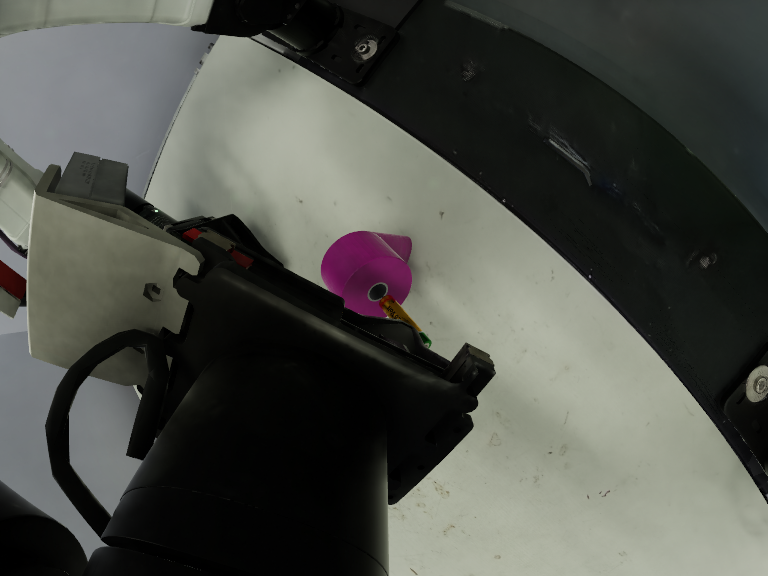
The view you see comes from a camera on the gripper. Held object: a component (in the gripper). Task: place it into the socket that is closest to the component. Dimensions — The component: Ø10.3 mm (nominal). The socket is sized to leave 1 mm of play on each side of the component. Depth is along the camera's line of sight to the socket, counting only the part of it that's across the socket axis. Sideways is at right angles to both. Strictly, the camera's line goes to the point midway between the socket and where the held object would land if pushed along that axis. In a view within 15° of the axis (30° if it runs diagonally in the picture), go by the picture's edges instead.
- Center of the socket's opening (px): (377, 292)
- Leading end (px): (385, 300)
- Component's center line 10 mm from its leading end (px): (394, 310)
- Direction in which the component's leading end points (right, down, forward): [-0.50, -0.58, 0.64]
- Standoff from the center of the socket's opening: 1.02 cm
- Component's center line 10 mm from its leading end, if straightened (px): (393, 310)
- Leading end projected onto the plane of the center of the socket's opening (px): (378, 291)
